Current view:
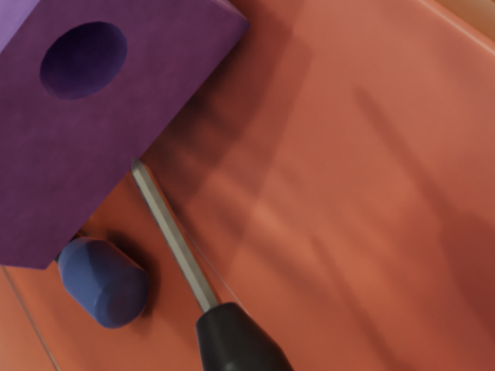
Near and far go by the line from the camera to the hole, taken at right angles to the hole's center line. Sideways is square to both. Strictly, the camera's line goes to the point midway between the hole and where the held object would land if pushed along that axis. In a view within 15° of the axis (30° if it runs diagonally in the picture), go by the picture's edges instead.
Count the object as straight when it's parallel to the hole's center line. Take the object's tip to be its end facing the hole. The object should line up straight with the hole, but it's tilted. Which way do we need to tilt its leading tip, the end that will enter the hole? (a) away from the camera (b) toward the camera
a
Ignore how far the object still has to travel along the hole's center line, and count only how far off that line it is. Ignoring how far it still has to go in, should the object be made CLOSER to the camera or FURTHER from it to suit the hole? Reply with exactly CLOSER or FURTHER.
CLOSER
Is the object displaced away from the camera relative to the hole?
Yes
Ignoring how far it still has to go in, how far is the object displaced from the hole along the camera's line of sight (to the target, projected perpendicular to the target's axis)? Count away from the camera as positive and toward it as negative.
+1.9 mm
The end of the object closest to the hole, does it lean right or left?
It leans right.
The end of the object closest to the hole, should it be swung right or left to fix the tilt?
It should be swung left.
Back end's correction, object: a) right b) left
a
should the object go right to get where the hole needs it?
yes
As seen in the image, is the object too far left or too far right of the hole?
Too far left
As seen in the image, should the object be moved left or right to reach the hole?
Right
